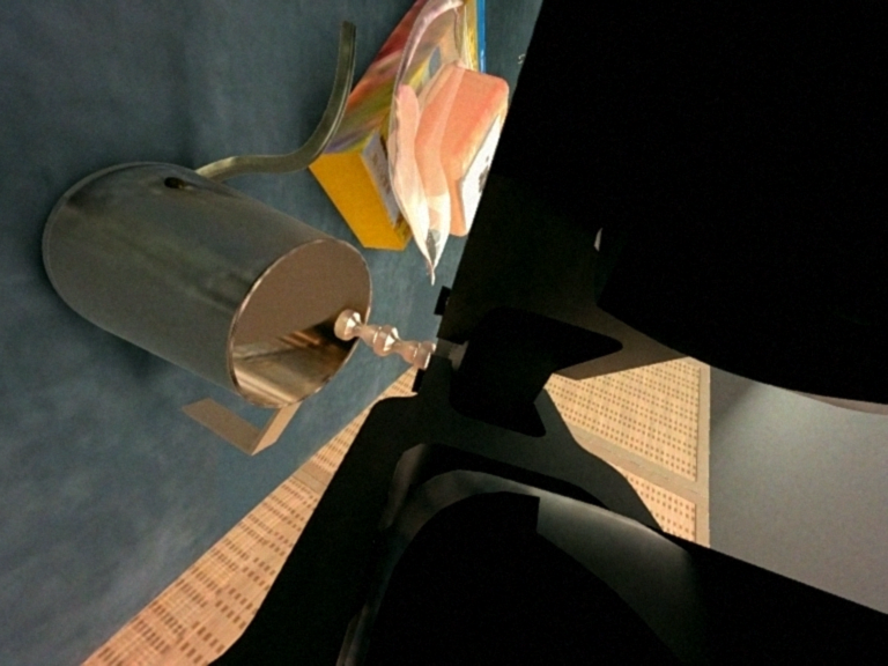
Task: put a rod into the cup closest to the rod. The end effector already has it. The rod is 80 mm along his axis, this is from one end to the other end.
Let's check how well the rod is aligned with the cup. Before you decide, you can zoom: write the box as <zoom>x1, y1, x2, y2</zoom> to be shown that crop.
<zoom>180, 230, 460, 510</zoom>
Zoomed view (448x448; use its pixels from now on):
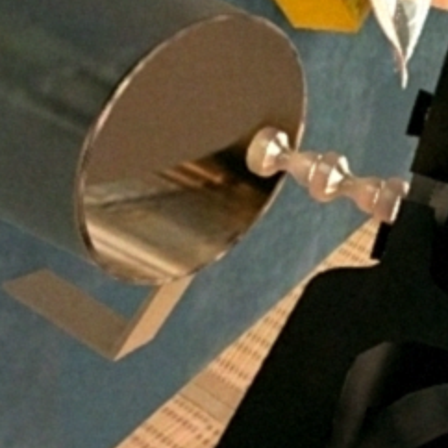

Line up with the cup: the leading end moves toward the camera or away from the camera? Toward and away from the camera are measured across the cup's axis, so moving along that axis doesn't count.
Toward

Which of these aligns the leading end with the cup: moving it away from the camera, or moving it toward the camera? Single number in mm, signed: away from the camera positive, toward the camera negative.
-4

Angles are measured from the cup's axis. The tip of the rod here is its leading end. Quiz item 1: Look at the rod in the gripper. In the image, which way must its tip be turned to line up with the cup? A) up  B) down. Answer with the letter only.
A

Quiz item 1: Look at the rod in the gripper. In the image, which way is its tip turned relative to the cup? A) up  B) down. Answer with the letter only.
B

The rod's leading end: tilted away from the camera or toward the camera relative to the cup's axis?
Toward

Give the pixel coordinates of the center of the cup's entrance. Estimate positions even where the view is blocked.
[220, 155]

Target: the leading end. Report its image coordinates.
[259, 148]

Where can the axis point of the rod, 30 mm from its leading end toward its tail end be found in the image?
[374, 195]

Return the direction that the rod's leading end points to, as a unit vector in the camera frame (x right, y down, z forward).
[-0.92, -0.36, 0.15]

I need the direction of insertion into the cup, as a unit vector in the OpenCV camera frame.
[-0.88, -0.39, 0.26]

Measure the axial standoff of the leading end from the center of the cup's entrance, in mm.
6 mm

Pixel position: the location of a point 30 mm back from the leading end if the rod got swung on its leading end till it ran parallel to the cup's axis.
[367, 199]

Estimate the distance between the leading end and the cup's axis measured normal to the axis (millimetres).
7 mm
